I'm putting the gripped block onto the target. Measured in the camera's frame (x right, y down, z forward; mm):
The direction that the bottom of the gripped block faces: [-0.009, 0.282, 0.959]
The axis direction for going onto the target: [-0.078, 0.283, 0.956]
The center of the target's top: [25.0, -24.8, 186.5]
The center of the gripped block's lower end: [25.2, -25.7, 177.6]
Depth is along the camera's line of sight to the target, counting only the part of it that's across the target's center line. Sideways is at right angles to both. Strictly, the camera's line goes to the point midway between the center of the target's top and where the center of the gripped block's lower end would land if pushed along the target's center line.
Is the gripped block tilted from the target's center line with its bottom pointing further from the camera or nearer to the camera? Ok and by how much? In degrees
Further, 2°
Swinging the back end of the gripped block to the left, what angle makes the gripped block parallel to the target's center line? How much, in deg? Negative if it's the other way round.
-4
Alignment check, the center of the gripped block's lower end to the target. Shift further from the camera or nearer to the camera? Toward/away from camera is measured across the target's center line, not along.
Further
